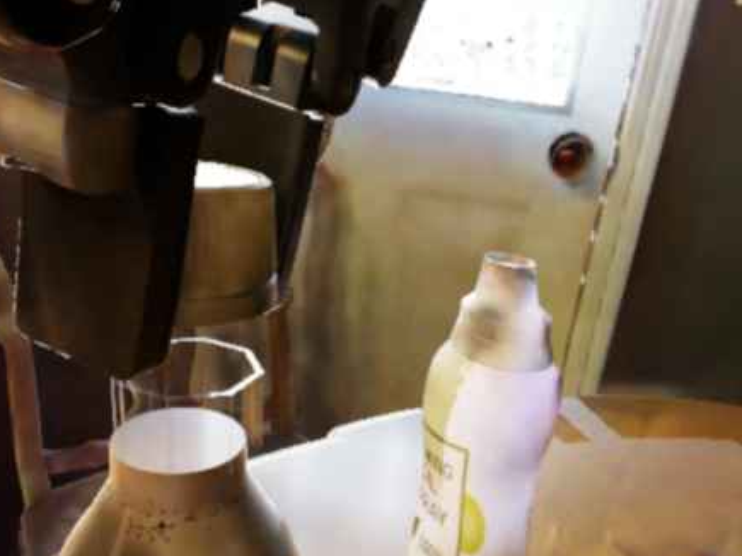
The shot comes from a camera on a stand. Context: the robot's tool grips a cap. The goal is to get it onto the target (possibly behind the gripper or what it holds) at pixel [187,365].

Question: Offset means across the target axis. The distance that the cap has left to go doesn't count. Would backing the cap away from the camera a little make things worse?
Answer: No
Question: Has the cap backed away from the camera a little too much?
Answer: No
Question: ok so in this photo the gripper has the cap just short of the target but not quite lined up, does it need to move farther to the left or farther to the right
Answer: farther to the right
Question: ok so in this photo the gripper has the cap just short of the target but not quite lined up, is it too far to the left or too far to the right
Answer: too far to the left
